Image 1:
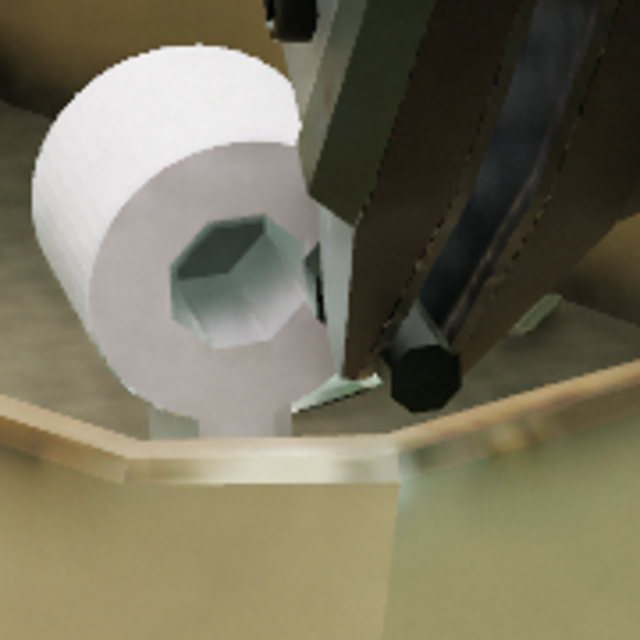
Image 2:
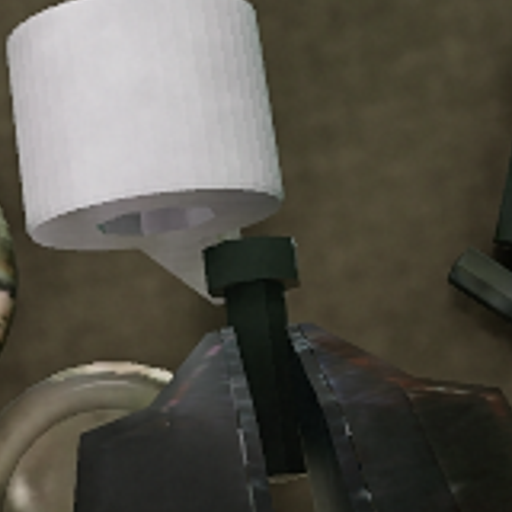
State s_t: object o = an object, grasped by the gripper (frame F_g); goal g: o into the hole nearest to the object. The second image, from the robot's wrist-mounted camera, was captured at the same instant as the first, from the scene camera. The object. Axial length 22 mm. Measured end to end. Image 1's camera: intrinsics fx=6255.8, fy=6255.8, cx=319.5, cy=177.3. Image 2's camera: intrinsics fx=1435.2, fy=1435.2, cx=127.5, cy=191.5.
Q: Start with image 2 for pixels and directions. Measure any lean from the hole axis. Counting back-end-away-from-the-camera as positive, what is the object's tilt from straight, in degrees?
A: -2 degrees
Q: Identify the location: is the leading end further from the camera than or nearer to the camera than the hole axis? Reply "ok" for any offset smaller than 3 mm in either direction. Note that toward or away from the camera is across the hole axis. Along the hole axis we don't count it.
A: ok
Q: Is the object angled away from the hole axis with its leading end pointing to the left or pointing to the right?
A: right
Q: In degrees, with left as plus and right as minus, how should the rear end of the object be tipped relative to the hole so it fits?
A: -2°
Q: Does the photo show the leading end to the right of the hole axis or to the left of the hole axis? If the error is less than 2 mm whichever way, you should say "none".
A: right
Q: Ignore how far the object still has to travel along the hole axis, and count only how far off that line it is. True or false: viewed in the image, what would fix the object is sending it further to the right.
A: False
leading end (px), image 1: x=356, y=272
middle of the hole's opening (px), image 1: x=238, y=281
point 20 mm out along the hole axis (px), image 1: x=304, y=388
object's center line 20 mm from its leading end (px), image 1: x=420, y=371
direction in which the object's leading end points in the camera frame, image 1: [-0.24, -0.37, 0.90]
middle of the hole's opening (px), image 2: x=156, y=221
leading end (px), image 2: x=249, y=247
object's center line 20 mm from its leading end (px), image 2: x=275, y=460
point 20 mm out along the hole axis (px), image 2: x=183, y=428
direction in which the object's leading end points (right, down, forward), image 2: [-0.10, -0.96, 0.26]
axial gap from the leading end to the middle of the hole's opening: 4.2 mm
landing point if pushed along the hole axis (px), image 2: x=242, y=204
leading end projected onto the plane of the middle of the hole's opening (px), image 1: x=342, y=250
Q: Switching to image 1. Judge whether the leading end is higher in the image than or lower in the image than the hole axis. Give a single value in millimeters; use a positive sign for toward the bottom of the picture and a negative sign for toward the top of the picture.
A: -1.7
